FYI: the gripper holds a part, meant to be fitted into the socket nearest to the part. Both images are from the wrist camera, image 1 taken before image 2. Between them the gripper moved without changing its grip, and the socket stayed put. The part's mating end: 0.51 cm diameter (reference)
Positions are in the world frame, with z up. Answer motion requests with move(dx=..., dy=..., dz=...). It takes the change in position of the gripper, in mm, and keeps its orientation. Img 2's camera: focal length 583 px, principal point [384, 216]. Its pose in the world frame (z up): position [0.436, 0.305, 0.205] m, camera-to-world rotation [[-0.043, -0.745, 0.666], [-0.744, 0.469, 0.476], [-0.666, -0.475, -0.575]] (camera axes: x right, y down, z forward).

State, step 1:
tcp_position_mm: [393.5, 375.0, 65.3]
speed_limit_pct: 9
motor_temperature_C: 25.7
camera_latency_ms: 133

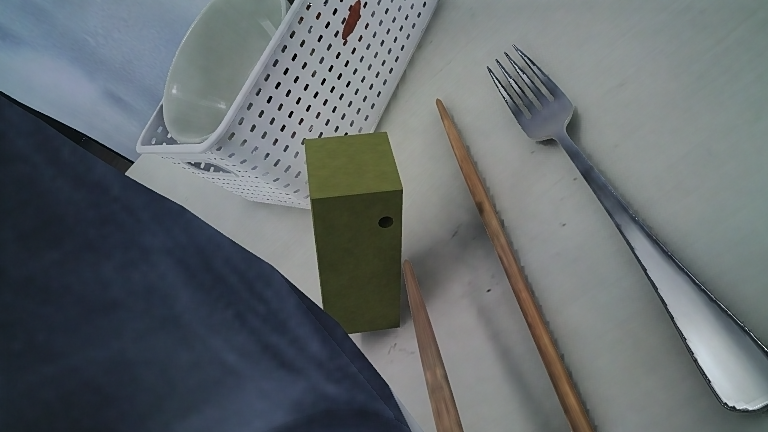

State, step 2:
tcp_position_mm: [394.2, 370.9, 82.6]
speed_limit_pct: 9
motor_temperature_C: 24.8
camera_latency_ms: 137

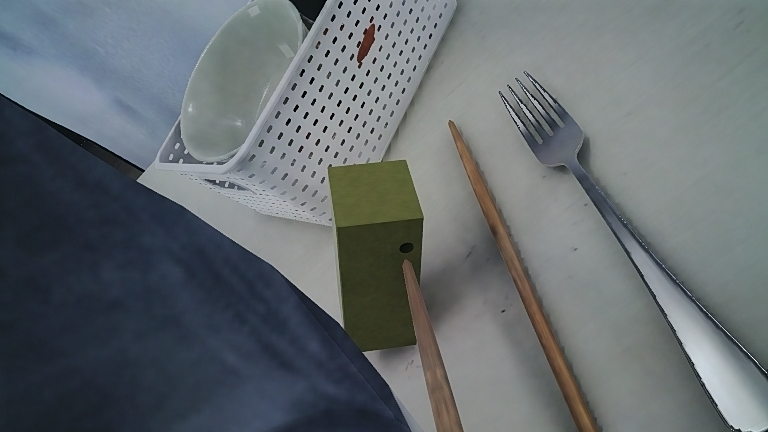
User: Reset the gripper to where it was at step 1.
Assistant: move(dx=-0.7, dy=4.1, dz=-17.3)

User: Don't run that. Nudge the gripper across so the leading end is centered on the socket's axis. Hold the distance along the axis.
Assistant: move(dx=0.1, dy=-0.5, dz=-2.4)

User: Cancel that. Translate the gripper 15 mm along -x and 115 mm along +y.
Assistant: move(dx=-15.0, dy=115.0, dz=0.0)
